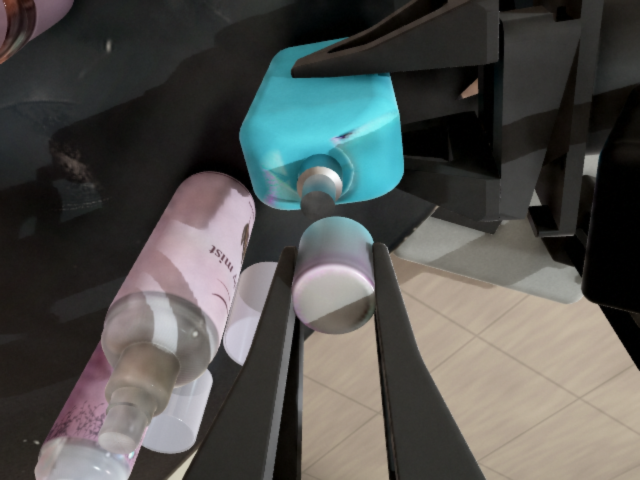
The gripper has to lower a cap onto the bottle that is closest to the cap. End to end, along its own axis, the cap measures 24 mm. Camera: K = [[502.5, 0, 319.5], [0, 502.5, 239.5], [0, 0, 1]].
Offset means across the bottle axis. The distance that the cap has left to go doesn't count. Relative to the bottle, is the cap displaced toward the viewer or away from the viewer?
Away from the viewer

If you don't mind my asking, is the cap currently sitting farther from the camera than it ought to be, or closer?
farther

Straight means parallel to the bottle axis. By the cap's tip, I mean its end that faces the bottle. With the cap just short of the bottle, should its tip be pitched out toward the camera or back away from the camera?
Out toward the camera

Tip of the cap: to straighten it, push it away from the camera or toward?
Toward

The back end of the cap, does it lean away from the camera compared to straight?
No

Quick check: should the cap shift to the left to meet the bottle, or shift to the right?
It should shift to the left.

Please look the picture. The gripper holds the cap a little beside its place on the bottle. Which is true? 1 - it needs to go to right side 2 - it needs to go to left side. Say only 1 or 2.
2

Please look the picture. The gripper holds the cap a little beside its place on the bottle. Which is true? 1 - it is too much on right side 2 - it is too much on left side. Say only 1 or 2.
1
